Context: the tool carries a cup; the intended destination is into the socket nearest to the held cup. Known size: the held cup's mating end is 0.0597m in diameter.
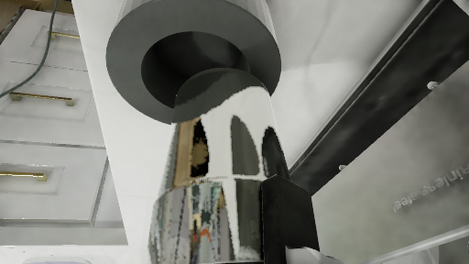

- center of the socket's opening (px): (197, 78)
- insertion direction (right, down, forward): [-0.06, -0.81, 0.59]
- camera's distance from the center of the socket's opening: 16.0 cm
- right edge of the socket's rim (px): (250, 79)
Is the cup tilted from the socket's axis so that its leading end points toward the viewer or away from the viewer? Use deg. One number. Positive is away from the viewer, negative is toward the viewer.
-1
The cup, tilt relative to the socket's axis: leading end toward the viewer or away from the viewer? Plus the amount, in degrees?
1° toward
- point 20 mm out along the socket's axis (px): (196, 105)
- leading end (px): (222, 98)
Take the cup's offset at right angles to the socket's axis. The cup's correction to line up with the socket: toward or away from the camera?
Toward
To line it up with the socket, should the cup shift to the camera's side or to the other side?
the camera's side
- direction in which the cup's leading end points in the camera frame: [-0.05, -0.82, 0.57]
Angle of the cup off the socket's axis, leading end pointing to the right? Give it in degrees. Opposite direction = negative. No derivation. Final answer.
0
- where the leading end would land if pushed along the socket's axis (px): (222, 95)
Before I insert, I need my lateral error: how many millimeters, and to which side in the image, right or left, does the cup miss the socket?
15 mm, right
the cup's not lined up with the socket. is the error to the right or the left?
to the right
